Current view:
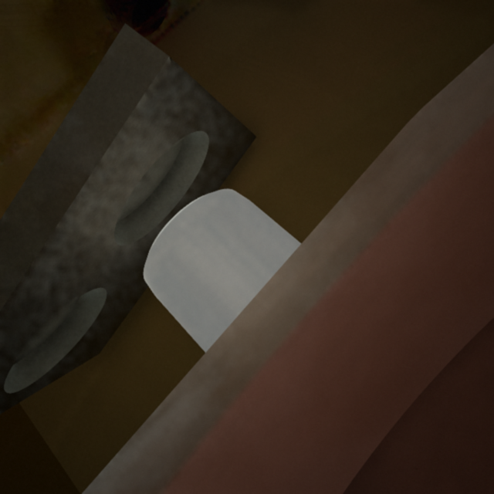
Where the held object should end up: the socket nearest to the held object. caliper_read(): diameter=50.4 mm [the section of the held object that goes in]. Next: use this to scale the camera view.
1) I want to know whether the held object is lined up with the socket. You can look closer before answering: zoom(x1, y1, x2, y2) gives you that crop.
zoom(50, 110, 320, 380)
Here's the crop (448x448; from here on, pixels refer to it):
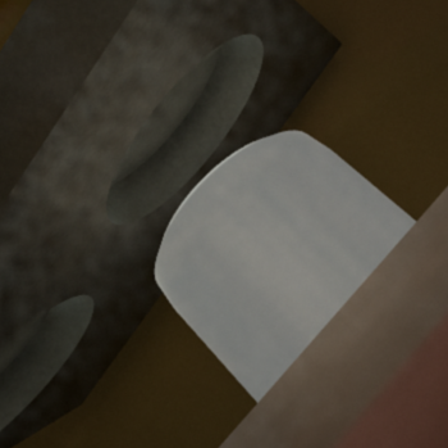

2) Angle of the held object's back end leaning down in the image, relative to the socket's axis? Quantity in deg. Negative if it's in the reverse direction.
5

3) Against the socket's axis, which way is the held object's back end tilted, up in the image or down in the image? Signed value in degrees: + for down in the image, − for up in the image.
5

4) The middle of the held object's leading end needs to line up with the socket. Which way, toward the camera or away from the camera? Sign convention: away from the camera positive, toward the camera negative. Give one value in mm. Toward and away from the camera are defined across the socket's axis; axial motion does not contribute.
-10

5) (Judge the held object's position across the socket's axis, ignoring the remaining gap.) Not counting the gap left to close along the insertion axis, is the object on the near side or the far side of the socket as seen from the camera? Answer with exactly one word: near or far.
far

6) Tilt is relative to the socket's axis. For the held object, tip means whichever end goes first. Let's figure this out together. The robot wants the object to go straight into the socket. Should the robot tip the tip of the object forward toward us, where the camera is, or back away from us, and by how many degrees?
Forward toward us, 12 degrees.
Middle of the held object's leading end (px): [229, 205]
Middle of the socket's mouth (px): [189, 132]
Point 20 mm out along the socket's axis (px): [258, 187]
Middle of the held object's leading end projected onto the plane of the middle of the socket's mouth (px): [179, 165]
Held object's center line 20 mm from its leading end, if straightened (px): [297, 258]
